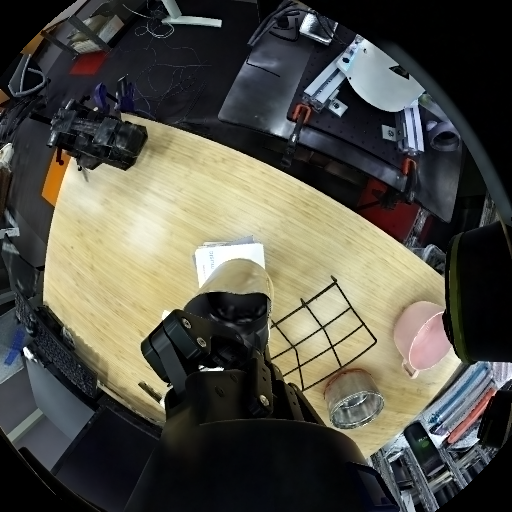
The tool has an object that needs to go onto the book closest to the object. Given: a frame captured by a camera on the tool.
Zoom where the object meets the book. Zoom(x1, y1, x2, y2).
zoom(180, 190, 360, 370)
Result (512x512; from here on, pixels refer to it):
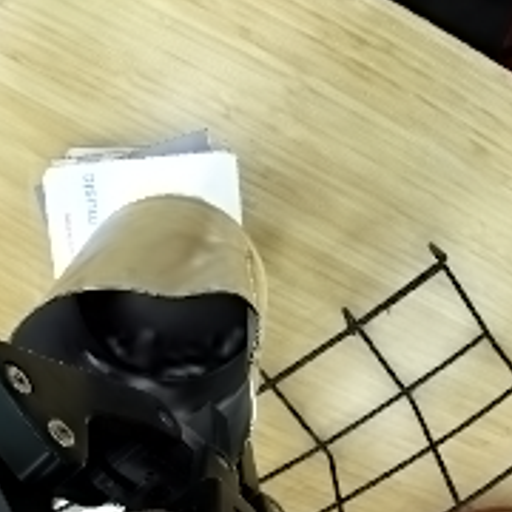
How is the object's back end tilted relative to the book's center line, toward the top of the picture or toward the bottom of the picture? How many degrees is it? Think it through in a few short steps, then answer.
Leading end at (168, 290)
50 mm back along its center line: (145, 343)
If it were straight, that would be at (144, 340)
The difference has a component of 3.9 px toward the bottom of the picture
At about 3.0 px/mm, that's 3.9 / 3.0 = 1.3 mm
Its back end leans asin(1.3 / 50) = 1° that way, so its leading end points toward the top of the picture
So: 1° down
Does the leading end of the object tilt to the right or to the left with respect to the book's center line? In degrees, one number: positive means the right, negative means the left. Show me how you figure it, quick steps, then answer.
Leading end at (168, 290)
50 mm back along its center line: (145, 343)
If it were straight, that would be at (144, 340)
The difference has a component of 0.7 px to the right
At about 3.22 px/mm, that's 0.7 / 3.22 = 0.2 mm
Its back end leans asin(0.2 / 50) = 0° that way
So: 0
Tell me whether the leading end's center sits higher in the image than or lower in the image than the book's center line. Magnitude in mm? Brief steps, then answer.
Leading end at (168, 290), book at (144, 247)
Gap along the axis ≈ 75.0 mm
Pushed straight on, it lands at (191, 245)
Its miss has a component of 3.0 px toward the top of the picture
Scale that way ≈ 1.93 px/mm
Offset = 3.0 / 1.93 = 1.6 mm
So: 1.6 mm higher
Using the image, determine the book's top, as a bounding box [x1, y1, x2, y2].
[40, 150, 250, 332]
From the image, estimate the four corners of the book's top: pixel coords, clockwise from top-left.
(40, 167), (236, 150), (250, 324), (63, 332)
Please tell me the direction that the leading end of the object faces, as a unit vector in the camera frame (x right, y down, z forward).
[0.07, -0.17, 0.98]
